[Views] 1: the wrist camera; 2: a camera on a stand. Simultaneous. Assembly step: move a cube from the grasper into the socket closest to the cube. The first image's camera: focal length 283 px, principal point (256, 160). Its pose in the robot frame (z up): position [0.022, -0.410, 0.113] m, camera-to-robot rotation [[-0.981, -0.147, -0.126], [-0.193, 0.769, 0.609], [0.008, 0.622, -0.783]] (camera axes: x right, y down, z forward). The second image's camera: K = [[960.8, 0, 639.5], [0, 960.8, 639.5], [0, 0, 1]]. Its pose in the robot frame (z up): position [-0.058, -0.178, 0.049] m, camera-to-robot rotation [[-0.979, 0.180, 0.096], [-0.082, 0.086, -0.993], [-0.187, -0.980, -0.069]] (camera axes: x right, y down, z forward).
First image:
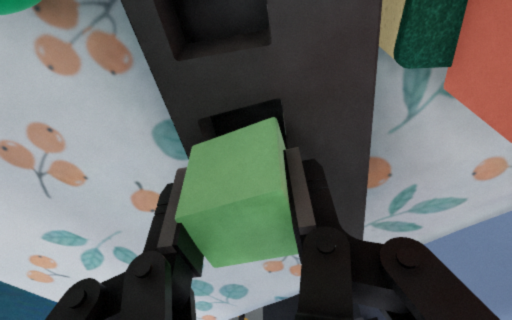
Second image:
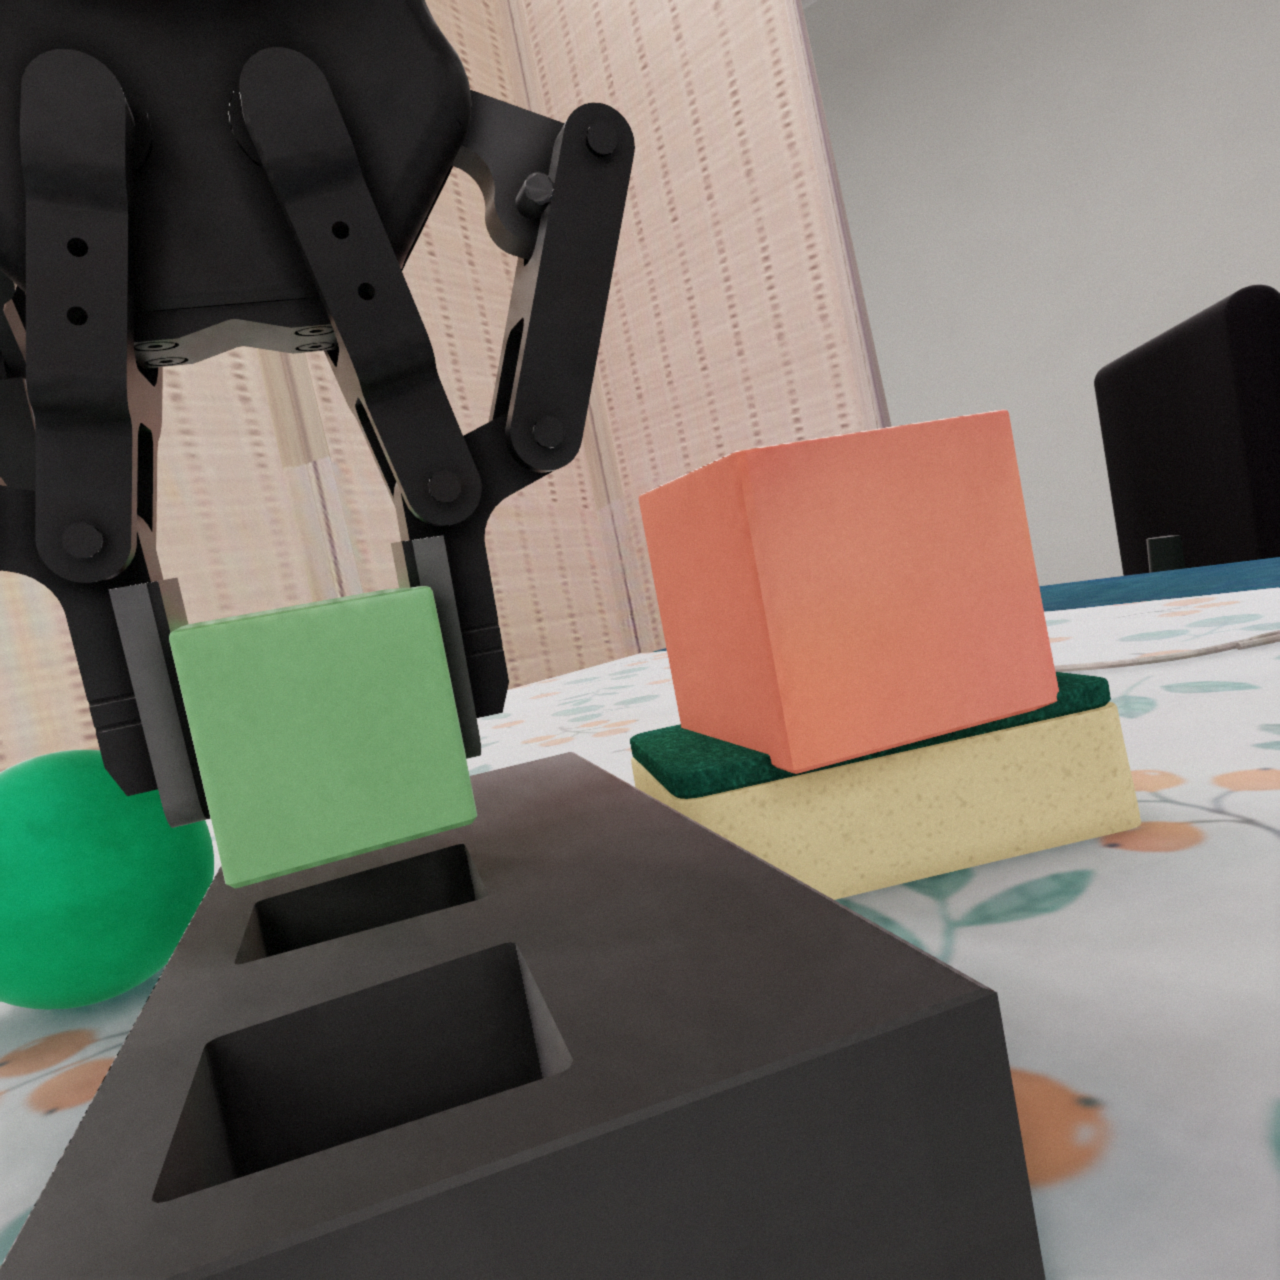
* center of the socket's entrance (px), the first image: (246, 141)
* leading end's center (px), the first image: (245, 161)
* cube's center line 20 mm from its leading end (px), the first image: (244, 194)
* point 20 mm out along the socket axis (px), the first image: (245, 169)
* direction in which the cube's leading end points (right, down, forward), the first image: [-0.02, -0.66, 0.75]
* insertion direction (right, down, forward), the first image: [-0.01, -0.62, 0.78]
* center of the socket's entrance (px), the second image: (365, 896)
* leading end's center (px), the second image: (346, 829)
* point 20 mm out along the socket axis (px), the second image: (340, 782)
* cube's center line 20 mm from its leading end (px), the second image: (322, 713)
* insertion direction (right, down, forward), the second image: [0.19, 0.98, 0.07]
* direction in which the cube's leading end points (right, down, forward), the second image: [0.17, 0.98, 0.11]
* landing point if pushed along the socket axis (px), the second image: (361, 899)
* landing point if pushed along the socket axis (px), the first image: (245, 144)

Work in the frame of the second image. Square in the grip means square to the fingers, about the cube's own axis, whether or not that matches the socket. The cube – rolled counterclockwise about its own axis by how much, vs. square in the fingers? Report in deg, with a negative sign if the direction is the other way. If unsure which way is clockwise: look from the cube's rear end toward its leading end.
+5

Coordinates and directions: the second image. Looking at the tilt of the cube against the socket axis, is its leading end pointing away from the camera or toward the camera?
away

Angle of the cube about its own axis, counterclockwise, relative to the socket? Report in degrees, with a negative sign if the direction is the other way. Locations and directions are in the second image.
+6

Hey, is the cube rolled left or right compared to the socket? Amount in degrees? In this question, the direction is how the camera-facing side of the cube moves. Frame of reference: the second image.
6° right

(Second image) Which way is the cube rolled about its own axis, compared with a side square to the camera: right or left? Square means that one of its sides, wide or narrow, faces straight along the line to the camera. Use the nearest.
right

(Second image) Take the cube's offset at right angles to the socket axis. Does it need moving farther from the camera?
Yes.

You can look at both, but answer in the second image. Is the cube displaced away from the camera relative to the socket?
No

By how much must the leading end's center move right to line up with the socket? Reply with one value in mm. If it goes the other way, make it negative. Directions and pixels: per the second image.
+0.7

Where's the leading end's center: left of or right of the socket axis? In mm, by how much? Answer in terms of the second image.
0.7 mm left

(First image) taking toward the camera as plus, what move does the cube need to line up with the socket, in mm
+1.8 mm

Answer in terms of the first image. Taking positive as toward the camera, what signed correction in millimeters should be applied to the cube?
+1.8 mm
